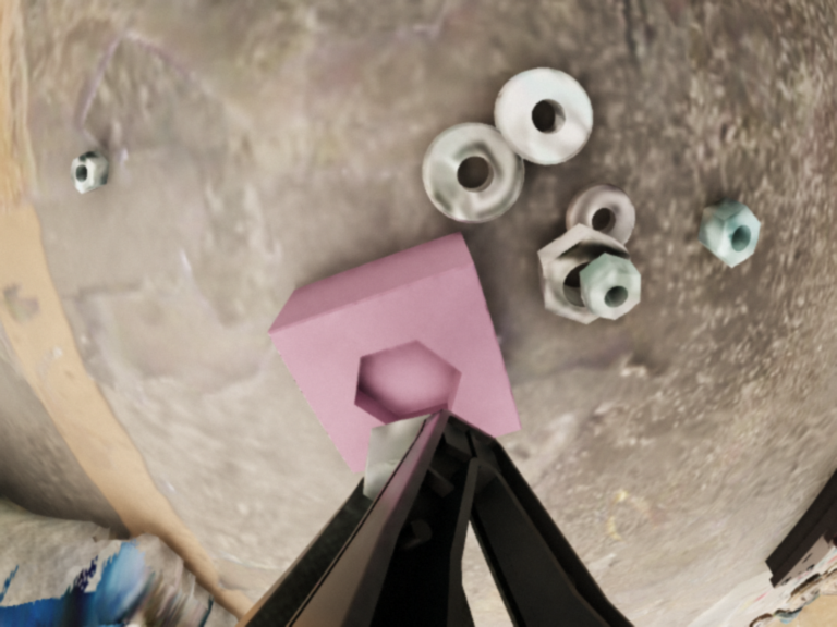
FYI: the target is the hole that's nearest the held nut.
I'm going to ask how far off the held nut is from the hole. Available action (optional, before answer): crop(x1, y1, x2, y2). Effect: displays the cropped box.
crop(290, 260, 570, 540)
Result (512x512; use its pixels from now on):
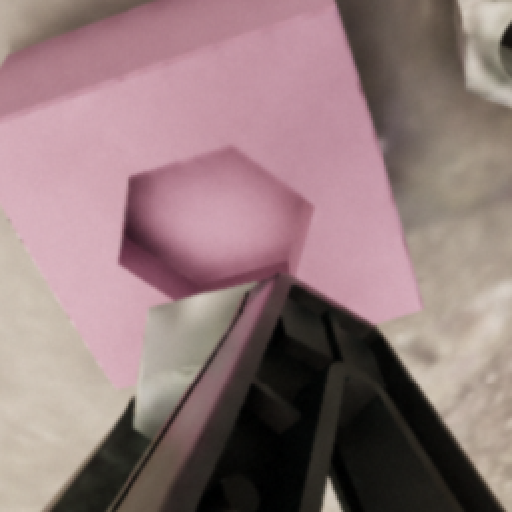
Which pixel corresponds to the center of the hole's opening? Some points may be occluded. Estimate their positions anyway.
(213, 236)
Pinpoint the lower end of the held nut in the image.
(234, 346)
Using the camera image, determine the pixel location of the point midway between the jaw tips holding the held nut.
(235, 387)
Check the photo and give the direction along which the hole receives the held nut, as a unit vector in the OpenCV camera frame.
[-0.01, -0.44, 0.90]
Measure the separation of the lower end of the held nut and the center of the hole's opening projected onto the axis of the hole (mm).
15.6
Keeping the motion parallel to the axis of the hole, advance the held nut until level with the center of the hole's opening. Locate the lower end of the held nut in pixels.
(232, 256)
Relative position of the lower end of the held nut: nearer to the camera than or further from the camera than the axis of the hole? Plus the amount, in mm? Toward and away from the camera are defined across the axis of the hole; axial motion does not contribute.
2.9 mm further
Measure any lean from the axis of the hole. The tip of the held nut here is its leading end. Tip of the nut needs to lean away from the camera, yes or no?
Yes
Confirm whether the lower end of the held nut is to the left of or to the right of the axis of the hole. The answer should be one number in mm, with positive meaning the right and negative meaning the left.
2.3
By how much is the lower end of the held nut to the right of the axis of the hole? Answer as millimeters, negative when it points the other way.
2.3
